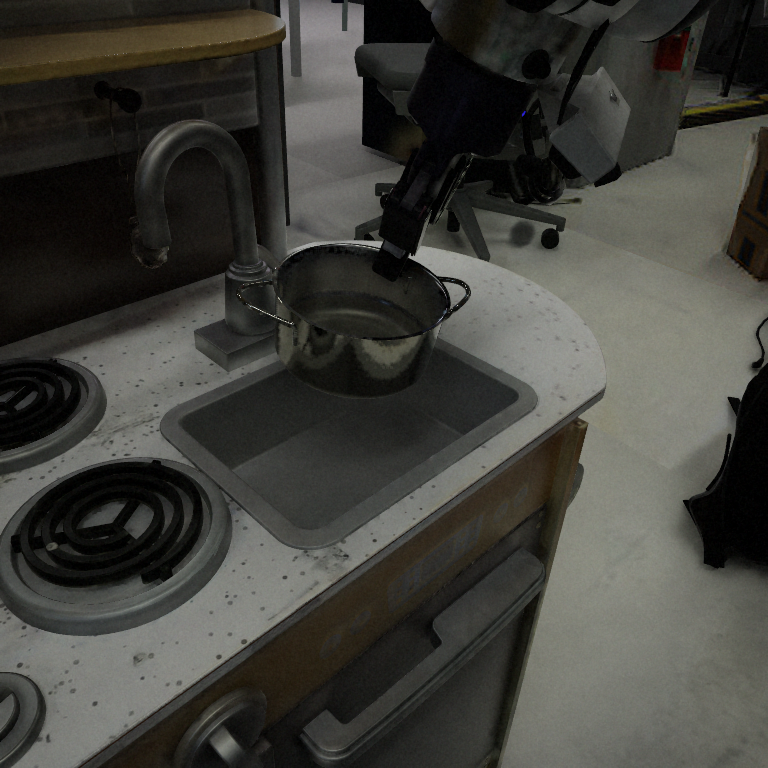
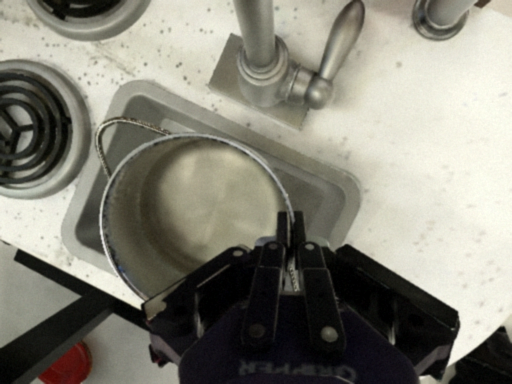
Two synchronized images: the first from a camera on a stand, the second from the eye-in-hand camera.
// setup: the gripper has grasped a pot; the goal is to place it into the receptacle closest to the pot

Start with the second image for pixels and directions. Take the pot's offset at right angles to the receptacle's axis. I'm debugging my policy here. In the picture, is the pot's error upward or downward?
Upward
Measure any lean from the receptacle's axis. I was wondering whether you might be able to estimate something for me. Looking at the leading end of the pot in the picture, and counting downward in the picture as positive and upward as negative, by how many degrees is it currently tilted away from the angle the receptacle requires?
-8°
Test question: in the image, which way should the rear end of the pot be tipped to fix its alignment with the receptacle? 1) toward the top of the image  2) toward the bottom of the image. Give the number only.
1
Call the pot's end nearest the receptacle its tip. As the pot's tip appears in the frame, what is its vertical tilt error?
Tip tilted up
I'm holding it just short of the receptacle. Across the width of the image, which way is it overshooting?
To the right.
